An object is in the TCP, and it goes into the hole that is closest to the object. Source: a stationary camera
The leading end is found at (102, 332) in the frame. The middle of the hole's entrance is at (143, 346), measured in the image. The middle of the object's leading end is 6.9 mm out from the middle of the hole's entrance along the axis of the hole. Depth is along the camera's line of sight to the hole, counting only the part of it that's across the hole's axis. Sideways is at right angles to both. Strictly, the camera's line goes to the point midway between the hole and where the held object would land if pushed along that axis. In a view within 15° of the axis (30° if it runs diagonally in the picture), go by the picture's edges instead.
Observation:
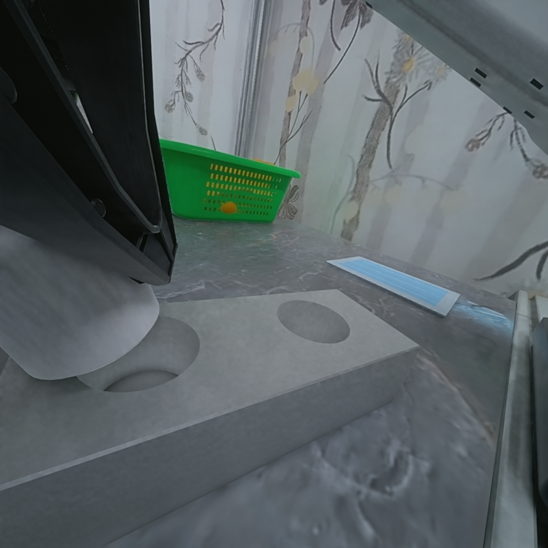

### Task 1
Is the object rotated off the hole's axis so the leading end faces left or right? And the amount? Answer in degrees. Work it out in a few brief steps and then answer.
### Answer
Leading end at (102, 332)
20 mm back along its center line: (58, 267)
If it were straight, that would be at (96, 262)
The difference has a component of 38.4 px left
At about 5.72 px/mm, that's 38.4 / 5.72 = 6.7 mm
Its back end leans asin(6.7 / 20) = 20° that way, so its leading end points right
So: right, 20 degrees
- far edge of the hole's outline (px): (138, 316)
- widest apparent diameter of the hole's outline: 129 px
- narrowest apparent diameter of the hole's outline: 73 px
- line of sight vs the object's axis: 58 degrees
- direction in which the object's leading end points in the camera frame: [0.10, 0.84, 0.53]
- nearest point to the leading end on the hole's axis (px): (142, 326)
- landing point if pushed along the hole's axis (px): (104, 353)
